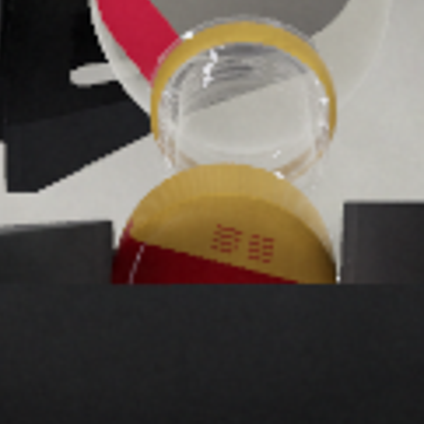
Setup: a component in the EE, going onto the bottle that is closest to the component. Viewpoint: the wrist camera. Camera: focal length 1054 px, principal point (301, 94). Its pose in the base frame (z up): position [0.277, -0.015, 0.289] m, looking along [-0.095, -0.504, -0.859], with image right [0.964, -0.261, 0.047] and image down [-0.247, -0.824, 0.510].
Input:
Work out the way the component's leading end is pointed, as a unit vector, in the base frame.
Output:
[-0.09, -0.28, -0.96]
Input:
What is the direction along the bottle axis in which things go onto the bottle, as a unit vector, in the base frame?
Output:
[0.00, 0.00, -1.00]
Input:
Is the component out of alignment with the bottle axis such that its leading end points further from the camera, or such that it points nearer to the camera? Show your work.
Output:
Leading end at (225, 266)
10 mm back along its center line: (224, 297)
If it were straight, that would be at (224, 317)
The difference has a component of 17.1 px nearer to the camera
At about 5.92 px/mm, that's 17.1 / 5.92 = 2.9 mm
Its rear end leans asin(2.9 / 10) = 17° that way, so its leading end points further from the camera
So: further
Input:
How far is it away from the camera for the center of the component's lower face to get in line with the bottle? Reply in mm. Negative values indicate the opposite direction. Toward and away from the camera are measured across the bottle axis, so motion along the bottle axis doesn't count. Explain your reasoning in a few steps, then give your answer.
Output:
Leading end at (225, 266), bottle at (245, 157)
Gap along the axis ≈ 23.7 mm
Pushed straight on, it lands at (227, 167)
Its miss has a component of 10.1 px further from the camera
Scale that way ≈ 5.32 px/mm
Offset = 10.1 / 5.32 = 1.9 mm
So: -1.9
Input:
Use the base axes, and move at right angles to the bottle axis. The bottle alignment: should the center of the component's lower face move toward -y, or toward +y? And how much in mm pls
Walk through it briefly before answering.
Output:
Move to the right ≈ 2.7 mm, along [0.95, -0.30, 0.00]
Move further from the camera ≈ -1.9 mm, along [-0.30, -0.95, 0.00]
y: 2.7 × -0.3 + -1.9 × -0.95 = 1.0 mm
So: +y, 1.0 mm
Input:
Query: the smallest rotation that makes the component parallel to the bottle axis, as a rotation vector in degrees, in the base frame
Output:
[16, -5, 0]
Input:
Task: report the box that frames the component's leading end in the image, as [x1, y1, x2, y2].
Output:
[115, 162, 333, 365]
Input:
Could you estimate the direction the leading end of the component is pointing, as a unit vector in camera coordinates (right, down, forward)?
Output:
[-0.06, -0.24, 0.97]
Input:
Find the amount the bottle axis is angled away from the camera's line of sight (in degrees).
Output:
34°
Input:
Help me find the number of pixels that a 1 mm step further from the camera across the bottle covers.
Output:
5.3
